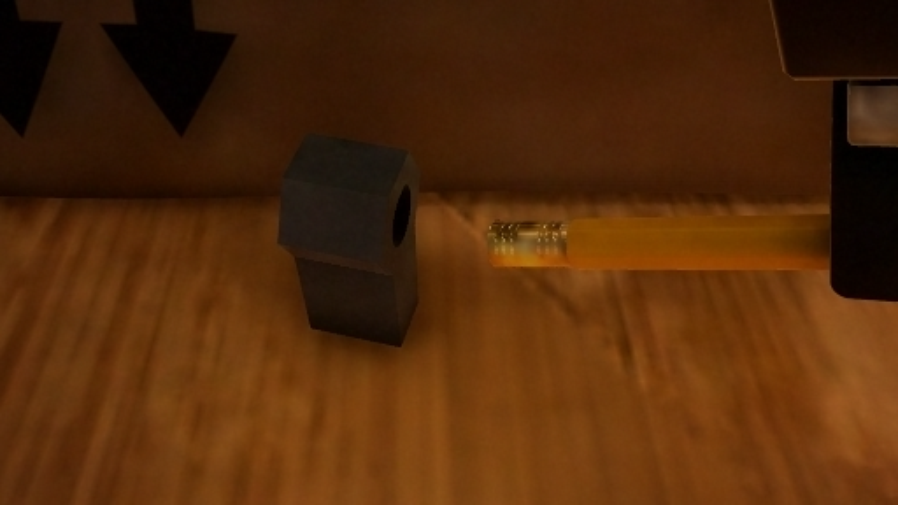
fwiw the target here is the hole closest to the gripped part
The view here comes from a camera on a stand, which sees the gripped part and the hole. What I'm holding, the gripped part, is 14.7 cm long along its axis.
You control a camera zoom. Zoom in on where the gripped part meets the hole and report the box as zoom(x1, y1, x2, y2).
zoom(280, 0, 680, 400)
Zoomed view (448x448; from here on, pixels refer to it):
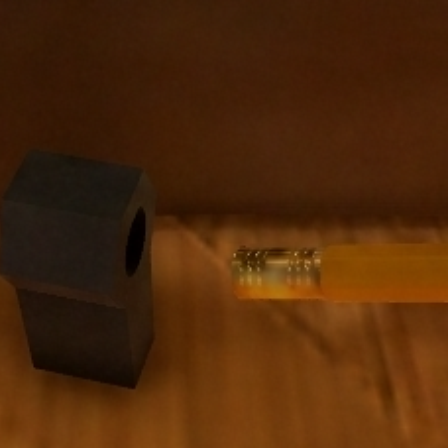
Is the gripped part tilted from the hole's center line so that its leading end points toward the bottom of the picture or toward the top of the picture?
down
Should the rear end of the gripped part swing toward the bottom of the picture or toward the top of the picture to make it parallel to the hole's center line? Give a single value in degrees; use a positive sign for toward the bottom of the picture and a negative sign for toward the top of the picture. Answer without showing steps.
10
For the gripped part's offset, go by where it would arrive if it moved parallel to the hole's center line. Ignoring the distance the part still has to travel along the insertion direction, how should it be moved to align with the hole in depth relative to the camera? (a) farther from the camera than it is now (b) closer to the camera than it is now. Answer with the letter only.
a
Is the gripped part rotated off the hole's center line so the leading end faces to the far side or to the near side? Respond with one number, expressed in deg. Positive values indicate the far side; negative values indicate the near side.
16
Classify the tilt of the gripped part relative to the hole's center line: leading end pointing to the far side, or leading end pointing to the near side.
far side
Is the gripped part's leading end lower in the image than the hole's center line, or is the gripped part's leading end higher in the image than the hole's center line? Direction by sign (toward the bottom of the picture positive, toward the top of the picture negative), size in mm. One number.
1.6
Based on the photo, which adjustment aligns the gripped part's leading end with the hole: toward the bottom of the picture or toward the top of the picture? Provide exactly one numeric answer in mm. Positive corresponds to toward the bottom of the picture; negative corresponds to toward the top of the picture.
-1.6
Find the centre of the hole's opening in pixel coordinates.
[136, 241]
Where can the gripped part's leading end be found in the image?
[240, 272]
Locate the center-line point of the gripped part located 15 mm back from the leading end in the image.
[340, 272]
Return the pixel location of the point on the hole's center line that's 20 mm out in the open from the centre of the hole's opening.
[266, 266]
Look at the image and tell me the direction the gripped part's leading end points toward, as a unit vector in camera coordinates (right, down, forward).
[-0.89, 0.00, 0.45]
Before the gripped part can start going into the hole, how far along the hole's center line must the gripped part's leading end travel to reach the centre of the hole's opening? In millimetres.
17.0 mm
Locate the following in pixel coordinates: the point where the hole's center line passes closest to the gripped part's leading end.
[246, 262]
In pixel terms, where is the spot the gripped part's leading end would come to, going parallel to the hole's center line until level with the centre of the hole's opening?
[128, 251]
